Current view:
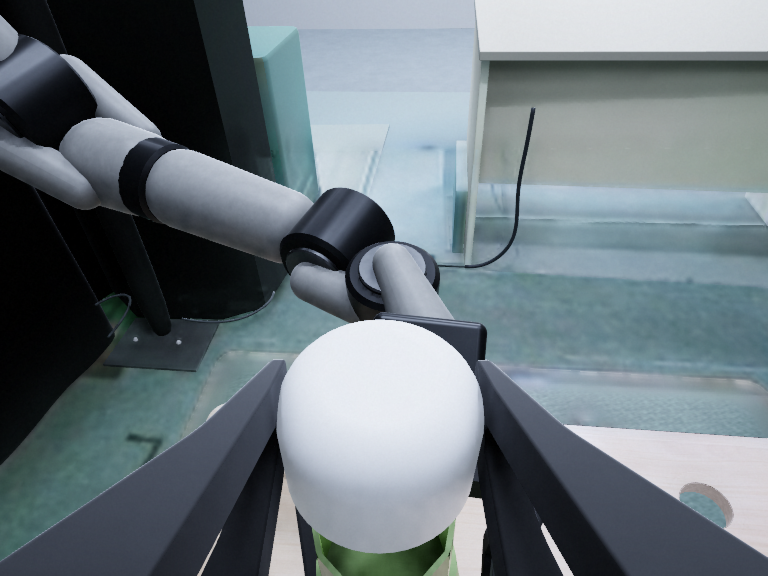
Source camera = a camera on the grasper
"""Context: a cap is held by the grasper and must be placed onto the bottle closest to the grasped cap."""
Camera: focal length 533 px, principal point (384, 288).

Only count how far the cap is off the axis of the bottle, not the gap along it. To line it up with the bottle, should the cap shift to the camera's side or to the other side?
the camera's side
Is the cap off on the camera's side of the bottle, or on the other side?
the other side
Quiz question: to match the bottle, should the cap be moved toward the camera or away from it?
Toward it
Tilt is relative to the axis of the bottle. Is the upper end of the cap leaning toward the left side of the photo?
No
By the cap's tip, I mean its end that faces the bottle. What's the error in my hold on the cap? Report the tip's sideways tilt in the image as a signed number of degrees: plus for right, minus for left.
-3°
